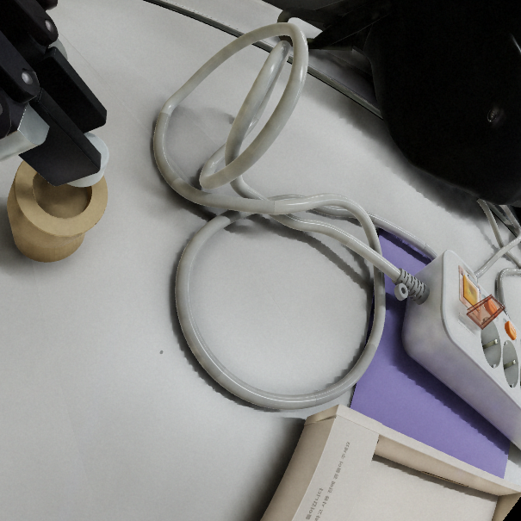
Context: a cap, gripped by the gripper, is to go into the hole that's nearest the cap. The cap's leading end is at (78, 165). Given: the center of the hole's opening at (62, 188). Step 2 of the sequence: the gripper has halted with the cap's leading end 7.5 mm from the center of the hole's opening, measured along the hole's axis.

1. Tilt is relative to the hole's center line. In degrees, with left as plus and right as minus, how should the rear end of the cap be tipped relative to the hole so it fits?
-7°
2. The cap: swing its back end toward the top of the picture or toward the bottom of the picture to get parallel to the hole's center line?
Down
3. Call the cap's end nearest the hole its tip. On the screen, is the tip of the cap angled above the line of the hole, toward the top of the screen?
No
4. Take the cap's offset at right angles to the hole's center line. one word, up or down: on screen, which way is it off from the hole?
up
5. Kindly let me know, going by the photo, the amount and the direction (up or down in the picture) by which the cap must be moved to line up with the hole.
Down, 8.0 mm
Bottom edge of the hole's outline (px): (61, 218)
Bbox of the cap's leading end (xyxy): [52, 145, 103, 187]
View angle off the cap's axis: 40°
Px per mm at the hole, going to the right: 2.3
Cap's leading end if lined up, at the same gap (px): (67, 182)
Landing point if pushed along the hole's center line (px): (73, 172)
